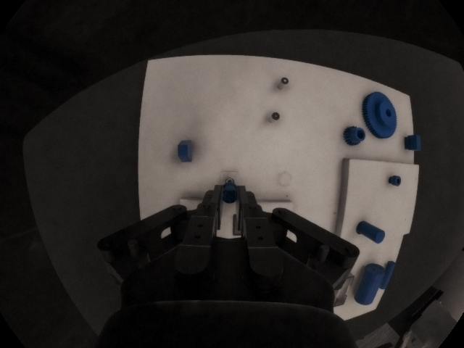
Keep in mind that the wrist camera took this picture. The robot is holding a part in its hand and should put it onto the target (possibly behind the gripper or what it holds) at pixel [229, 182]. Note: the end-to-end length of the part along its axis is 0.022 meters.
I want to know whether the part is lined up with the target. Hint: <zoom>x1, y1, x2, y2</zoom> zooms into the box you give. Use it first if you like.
<zoom>170, 140, 270, 240</zoom>
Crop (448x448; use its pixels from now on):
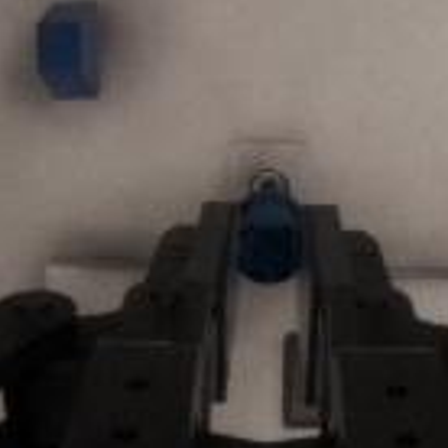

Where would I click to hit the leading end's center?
[268, 221]

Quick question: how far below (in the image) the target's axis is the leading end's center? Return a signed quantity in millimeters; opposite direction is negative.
5.7

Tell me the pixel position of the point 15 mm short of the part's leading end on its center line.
[268, 253]

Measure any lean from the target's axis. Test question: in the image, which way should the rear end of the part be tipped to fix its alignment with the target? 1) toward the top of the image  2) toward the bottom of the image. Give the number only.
1

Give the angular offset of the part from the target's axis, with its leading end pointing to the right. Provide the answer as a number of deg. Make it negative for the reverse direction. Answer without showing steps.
0

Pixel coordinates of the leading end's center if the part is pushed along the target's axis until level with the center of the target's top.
[268, 216]

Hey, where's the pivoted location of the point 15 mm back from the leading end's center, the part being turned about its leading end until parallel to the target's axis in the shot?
[268, 233]

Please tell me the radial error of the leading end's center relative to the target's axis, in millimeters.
5.7
